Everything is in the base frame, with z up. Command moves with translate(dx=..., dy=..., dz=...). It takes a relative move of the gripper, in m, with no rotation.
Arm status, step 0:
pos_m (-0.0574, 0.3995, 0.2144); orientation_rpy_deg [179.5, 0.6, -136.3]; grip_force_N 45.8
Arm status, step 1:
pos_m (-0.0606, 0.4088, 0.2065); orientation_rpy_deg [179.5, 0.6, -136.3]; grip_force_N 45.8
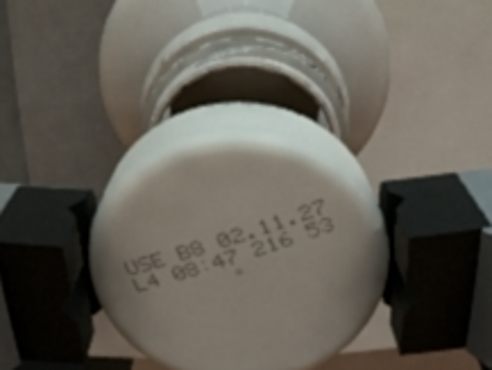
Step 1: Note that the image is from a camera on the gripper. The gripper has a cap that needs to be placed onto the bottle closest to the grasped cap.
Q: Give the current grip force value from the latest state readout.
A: 45.8 N
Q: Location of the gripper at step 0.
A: (-0.0574, 0.3995, 0.2144)
